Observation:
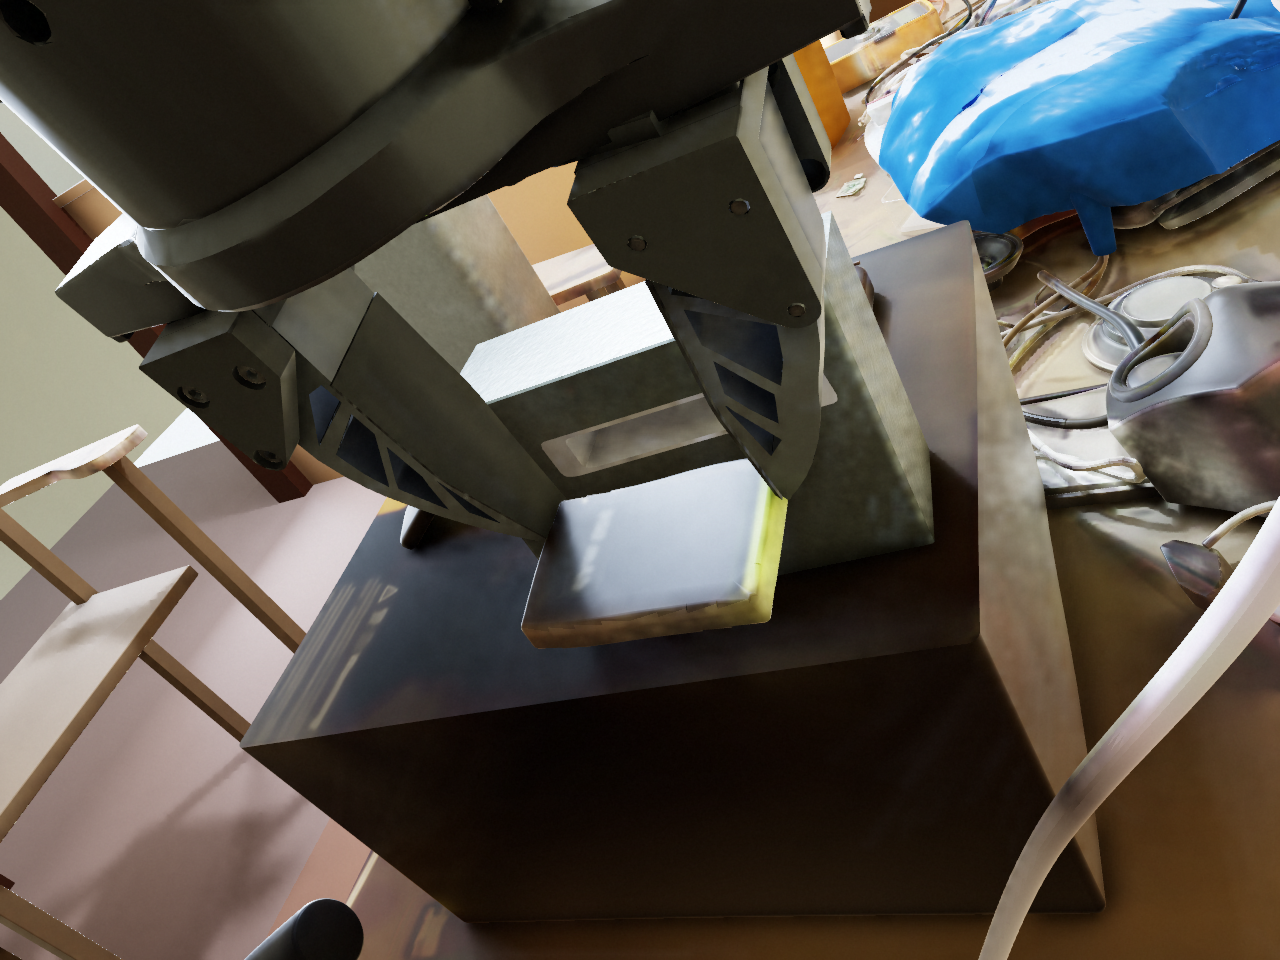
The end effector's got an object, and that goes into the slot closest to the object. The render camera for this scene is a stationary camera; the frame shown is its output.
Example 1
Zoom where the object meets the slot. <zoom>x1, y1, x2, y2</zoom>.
<zoom>510, 260, 930, 680</zoom>
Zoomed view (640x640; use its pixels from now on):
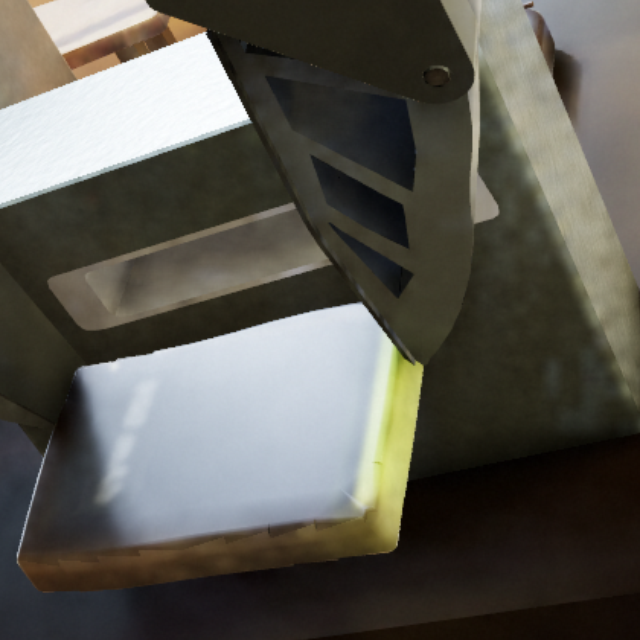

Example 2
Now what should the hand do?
Tilt the object's rear end 5° left and 7° toward the camera, pivoting on its leading end. Then guide it straight in.

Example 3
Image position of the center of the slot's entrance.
[259, 249]

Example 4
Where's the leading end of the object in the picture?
[236, 341]

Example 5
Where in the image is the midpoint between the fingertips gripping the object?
[236, 411]

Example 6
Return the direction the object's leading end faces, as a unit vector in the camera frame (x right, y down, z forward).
[0.13, -0.75, 0.64]

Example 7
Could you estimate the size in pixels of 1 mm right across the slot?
6.3

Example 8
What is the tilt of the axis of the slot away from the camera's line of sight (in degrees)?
39

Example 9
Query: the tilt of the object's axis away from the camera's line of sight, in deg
50

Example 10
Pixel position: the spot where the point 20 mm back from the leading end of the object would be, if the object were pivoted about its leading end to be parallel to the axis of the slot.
[211, 436]

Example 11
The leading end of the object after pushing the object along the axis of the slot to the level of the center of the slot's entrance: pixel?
[260, 250]

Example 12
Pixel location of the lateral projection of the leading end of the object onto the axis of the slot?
[235, 340]
